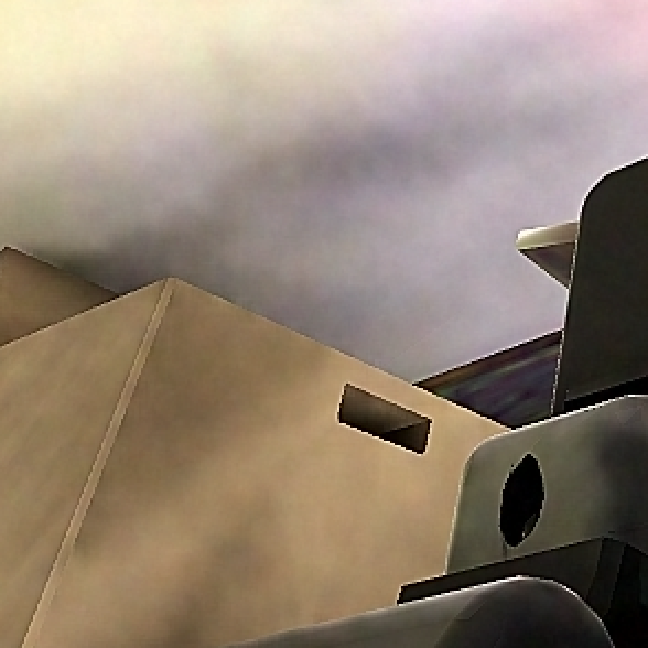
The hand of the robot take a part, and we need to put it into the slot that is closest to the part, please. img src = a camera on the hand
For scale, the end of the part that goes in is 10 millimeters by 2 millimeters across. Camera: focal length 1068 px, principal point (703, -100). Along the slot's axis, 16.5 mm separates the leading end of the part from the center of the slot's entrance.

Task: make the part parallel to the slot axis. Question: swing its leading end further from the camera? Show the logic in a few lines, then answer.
If it were straight, the part would be seen about 50° from end-on
It's seen about 48° from end-on
Its back end leans 50 - 48 = 2° nearer to the camera, so its leading end points further from the camera
Answer: no

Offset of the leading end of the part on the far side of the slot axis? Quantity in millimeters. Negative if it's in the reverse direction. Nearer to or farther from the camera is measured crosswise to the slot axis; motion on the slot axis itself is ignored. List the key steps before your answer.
Leading end at (547, 264), slot at (385, 420)
Gap along the axis ≈ 16.5 mm
Pushed straight in, it lands at (434, 302)
Its miss has a component of 70.2 px further from the camera
Scale that way ≈ 7.44 px/mm
Offset = 70.2 / 7.44 = 9.4 mm
Answer: 9.4

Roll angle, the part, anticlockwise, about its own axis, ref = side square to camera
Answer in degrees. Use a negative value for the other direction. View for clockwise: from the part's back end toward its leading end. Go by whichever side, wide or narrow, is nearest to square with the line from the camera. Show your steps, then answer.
Across its leading end, its midline runs from (544, 273) to (550, 255)
Square to the camera, that would run from (548, 274) to (546, 254)
So it's rolled about 33° clockwise
Answer: -33

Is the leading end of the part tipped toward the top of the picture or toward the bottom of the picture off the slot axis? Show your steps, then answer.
Leading end at (547, 264)
10 mm back along its center line: (623, 253)
If it were straight, that would be at (623, 238)
The difference has a component of 14.4 px toward the bottom of the picture
At about 10.56 px/mm, that's 14.4 / 10.56 = 1.4 mm
Its back end leans asin(1.4 / 10) = 8° that way, so its leading end points toward the top of the picture
Answer: up

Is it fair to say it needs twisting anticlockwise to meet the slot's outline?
Yes

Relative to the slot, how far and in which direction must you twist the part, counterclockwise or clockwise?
Twist it 5° counterclockwise.
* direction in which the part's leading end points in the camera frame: [-0.82, 0.28, 0.50]
